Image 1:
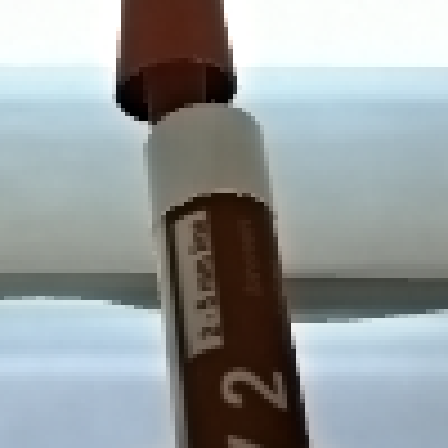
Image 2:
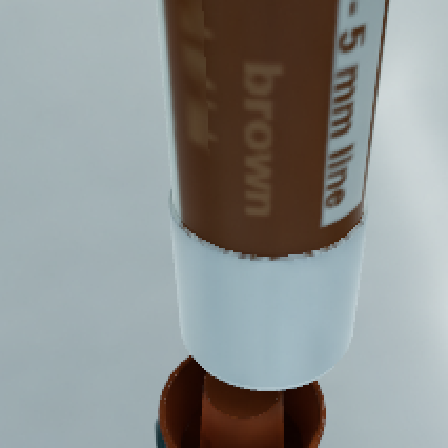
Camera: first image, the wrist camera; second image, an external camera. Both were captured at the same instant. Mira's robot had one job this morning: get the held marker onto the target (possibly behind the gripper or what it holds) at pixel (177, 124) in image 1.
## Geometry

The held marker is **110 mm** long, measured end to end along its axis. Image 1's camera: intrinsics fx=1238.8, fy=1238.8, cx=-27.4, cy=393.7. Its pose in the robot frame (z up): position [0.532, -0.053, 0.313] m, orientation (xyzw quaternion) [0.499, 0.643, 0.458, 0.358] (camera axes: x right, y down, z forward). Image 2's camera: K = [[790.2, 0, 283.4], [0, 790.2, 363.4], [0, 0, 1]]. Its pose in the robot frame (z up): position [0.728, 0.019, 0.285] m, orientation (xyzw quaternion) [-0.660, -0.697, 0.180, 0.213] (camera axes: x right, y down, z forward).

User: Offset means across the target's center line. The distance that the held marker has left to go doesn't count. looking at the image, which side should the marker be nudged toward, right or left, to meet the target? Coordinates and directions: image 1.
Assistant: left

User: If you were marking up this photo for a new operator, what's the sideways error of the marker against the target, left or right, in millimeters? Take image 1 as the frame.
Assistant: Right, 3.5 mm

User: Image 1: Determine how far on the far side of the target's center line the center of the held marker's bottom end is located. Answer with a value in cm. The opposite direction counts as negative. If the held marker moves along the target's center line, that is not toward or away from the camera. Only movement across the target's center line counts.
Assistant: -0.24

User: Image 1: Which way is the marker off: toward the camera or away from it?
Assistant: Toward the camera, 2.4 mm.

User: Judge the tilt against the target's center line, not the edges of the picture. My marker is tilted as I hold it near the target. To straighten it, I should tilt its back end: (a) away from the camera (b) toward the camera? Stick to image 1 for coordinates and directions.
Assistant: a

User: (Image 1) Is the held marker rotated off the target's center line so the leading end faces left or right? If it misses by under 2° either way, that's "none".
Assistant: Left

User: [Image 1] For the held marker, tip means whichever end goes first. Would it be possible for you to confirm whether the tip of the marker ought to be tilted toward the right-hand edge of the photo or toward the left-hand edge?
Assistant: It ought to be tilted toward the right-hand edge.

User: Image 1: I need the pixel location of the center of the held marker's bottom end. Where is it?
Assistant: (202, 141)

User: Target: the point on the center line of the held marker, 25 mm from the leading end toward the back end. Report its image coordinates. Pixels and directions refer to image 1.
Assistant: (221, 278)

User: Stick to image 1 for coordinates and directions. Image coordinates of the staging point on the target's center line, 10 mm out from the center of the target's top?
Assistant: (181, 182)

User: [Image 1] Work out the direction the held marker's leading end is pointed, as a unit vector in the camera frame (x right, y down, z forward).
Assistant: [-0.01, -0.87, 0.50]

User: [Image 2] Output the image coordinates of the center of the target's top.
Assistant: (243, 383)

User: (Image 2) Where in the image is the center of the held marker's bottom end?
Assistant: (266, 330)

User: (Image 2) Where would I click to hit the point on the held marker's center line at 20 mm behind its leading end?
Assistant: (270, 163)

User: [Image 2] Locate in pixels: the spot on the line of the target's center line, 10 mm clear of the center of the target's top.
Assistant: (245, 329)

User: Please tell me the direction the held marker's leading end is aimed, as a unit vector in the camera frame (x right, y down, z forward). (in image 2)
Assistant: [-0.03, 0.68, 0.73]

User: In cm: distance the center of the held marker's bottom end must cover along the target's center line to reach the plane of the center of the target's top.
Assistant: 0.47 cm

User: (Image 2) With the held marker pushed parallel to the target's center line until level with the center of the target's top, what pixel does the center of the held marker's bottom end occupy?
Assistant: (265, 355)

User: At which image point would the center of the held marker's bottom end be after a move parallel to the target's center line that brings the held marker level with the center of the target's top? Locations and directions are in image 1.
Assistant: (200, 113)

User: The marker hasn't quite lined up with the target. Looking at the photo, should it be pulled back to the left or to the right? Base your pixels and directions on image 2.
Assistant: It should be pulled back to the left.

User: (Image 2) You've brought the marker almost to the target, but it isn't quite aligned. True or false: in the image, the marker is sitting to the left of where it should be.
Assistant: False
